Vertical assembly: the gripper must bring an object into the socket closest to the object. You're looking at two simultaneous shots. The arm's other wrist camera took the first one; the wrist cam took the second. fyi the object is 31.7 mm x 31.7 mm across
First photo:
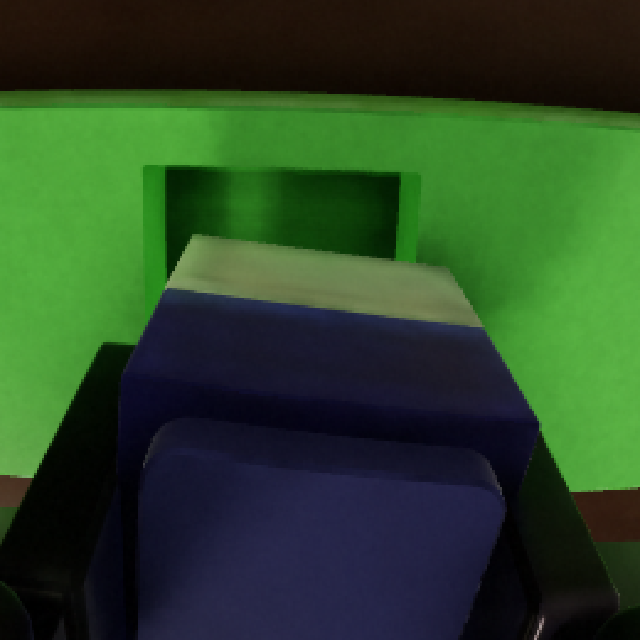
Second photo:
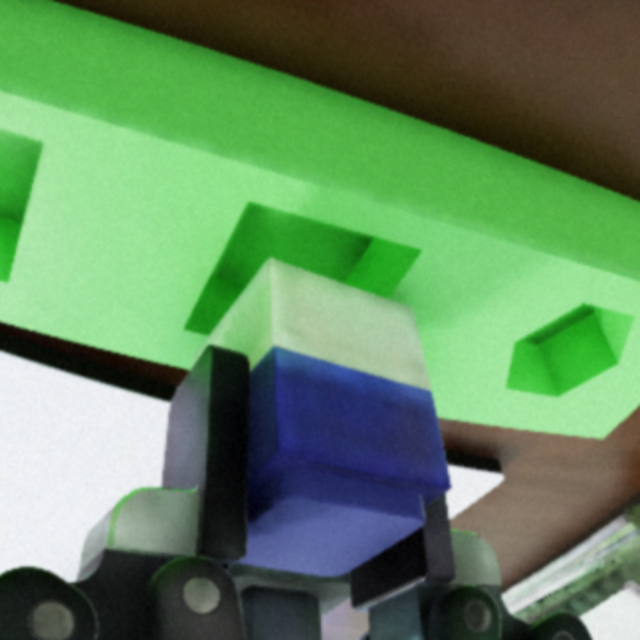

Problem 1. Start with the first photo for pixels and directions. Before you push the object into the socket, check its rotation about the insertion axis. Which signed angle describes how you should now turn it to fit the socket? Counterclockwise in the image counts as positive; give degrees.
+6°
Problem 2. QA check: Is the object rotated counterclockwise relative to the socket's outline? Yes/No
No
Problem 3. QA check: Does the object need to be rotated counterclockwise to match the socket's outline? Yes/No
Yes
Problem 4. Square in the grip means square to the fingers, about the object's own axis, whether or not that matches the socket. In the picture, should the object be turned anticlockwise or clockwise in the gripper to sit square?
anticlockwise
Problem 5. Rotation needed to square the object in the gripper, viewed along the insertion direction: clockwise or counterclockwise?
Counterclockwise
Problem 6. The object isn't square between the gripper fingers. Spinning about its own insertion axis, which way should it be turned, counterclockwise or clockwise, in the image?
counterclockwise
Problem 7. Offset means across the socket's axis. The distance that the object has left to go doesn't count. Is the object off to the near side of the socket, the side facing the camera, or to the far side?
far
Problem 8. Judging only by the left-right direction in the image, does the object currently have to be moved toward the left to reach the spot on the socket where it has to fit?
Yes
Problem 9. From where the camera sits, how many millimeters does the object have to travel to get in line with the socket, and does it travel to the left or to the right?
3.3 mm, to the left
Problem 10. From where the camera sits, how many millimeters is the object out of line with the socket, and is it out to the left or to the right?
3.3 mm, to the right
